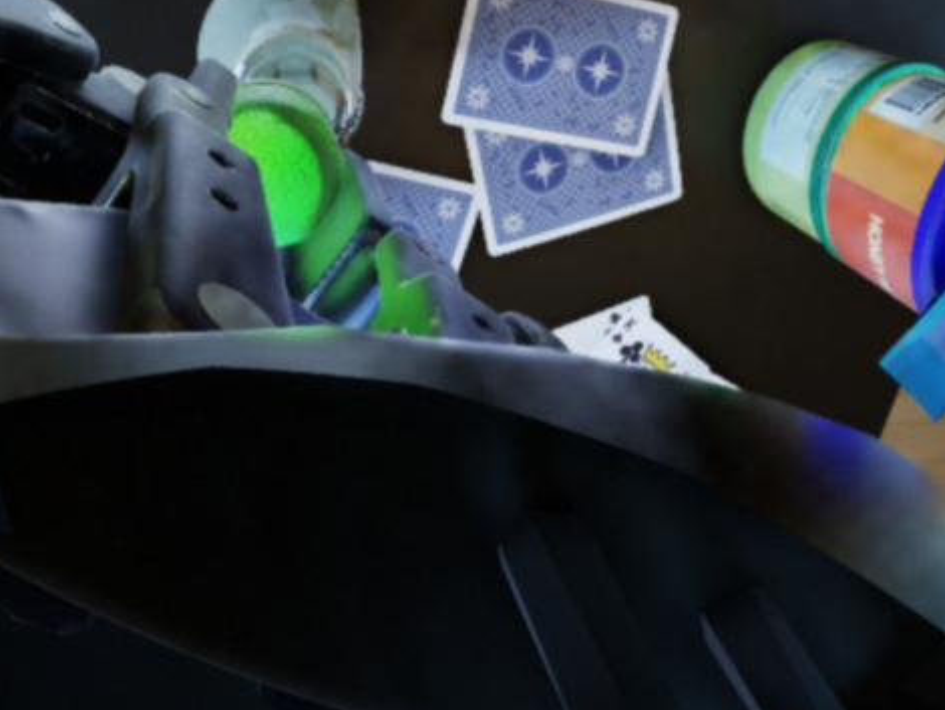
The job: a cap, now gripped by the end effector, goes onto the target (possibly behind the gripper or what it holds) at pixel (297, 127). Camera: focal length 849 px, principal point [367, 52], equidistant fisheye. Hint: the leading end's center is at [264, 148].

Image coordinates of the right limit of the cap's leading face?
[336, 143]
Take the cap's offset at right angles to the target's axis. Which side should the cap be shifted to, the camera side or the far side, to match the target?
The camera side, 2 mm.
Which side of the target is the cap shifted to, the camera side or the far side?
The far side, 2 mm.
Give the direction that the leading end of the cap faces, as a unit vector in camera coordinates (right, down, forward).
[-0.13, -0.17, 0.98]
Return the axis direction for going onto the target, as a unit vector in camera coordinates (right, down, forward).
[-0.12, -0.18, 0.98]
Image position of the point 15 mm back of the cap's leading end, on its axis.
[265, 174]
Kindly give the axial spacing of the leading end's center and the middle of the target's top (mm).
6 mm
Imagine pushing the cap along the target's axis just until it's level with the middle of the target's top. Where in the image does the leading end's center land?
[264, 139]
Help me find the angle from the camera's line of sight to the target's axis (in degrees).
16 deg
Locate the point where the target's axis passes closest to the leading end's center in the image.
[298, 136]
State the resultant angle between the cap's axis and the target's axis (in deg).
1 deg
